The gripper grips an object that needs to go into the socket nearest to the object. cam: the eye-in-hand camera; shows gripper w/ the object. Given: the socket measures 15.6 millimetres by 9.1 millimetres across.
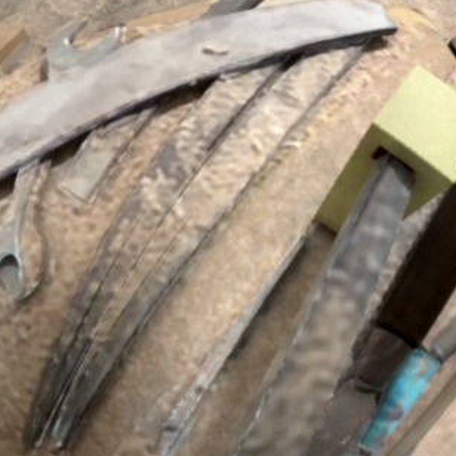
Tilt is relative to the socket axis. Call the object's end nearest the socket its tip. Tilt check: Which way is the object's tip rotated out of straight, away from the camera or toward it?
The tip is rotated 3° away from the camera.

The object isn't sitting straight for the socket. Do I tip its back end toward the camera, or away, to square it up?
Away

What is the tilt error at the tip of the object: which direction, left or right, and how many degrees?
Left, 7°

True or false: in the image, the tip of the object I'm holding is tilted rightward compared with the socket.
False

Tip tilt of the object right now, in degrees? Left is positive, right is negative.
+7°

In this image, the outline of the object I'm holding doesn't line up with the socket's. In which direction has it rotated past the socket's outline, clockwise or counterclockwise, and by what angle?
Clockwise, 15°.

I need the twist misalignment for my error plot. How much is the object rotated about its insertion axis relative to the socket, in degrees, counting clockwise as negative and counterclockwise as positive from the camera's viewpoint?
-15°

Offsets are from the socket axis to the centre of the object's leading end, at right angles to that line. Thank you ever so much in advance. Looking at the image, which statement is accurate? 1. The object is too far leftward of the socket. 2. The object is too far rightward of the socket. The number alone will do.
2

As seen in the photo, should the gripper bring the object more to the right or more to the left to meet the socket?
It should bring it more to the left.
